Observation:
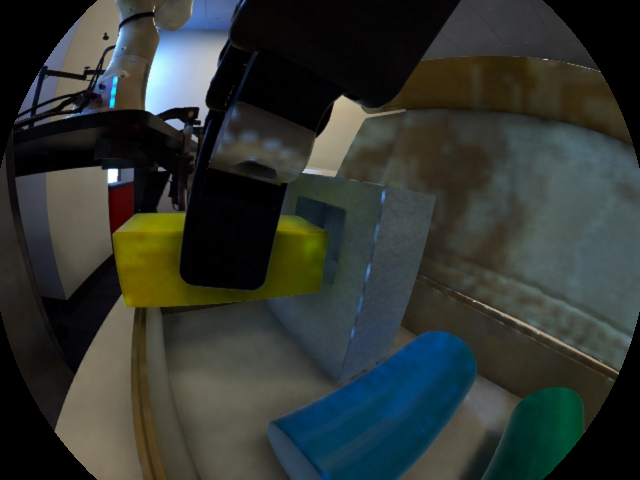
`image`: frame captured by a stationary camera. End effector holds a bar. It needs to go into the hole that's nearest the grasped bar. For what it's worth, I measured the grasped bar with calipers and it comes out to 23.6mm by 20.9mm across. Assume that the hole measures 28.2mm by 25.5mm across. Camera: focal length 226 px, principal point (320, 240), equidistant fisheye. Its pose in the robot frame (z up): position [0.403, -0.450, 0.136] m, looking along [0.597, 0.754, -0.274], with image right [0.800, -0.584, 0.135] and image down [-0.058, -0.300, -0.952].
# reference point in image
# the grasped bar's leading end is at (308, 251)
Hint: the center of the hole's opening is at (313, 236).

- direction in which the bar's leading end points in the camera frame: [0.86, -0.01, 0.51]
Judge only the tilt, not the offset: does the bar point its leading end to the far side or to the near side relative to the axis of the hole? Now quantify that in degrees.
near side, 6 degrees
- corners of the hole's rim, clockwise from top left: (297, 195), (346, 209), (333, 287), (290, 256)
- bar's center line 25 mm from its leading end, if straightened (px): (239, 257)
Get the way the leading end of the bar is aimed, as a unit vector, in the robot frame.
[0.99, -0.11, -0.01]
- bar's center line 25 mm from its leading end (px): (237, 253)
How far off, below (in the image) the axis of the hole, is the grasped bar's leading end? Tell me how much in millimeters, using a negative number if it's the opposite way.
+4.9
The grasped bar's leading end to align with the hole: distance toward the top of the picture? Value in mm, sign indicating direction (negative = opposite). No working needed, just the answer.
+4.9
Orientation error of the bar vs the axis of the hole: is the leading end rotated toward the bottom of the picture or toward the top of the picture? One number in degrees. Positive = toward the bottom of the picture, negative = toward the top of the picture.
+3
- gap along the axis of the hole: 1.5 mm
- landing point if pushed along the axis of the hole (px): (311, 250)
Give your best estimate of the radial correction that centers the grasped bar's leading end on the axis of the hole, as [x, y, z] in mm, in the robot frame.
[0.0, 0.1, 5.2]
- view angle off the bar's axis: 62 degrees
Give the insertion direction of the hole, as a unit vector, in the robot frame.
[1.00, 0.00, 0.00]
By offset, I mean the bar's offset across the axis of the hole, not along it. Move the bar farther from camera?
No
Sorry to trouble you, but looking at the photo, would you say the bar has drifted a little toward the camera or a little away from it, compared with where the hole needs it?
away
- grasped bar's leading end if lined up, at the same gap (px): (310, 237)
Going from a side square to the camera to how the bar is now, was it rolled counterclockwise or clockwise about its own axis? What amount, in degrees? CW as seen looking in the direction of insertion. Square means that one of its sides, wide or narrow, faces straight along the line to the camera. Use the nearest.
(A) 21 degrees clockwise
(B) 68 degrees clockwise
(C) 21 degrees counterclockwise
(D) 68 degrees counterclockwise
A
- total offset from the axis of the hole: 5.2 mm
